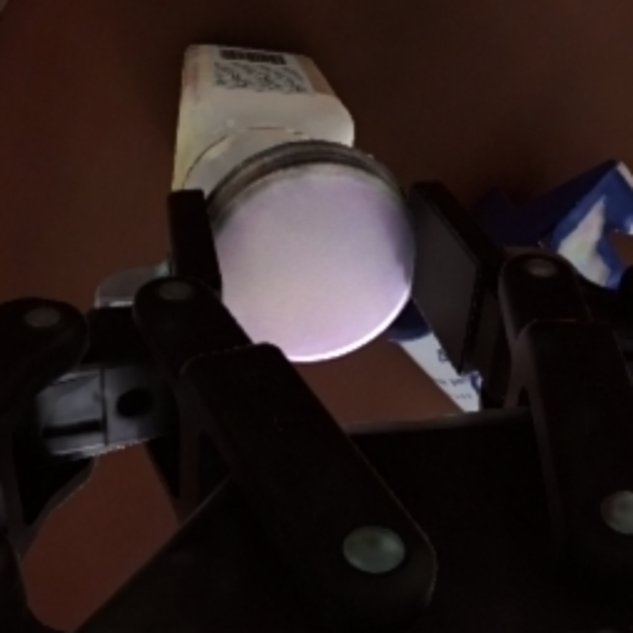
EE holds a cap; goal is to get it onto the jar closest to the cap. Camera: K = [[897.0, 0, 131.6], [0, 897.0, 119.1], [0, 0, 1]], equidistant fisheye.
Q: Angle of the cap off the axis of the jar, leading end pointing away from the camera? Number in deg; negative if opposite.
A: -6
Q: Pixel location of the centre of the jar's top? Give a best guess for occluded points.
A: (268, 225)
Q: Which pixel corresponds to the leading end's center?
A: (303, 244)
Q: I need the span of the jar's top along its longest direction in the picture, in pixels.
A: 180 px
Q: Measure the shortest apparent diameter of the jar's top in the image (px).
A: 165 px
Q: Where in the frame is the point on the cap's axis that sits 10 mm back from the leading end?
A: (312, 268)
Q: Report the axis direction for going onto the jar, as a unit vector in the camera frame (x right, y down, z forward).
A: [0.06, -0.24, 0.97]
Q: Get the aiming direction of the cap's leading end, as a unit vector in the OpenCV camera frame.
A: [-0.01, -0.33, 0.94]
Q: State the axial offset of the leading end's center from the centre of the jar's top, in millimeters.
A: 16.6 mm
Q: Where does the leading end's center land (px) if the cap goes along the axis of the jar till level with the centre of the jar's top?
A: (294, 215)
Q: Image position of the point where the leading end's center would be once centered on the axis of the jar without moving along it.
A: (274, 255)
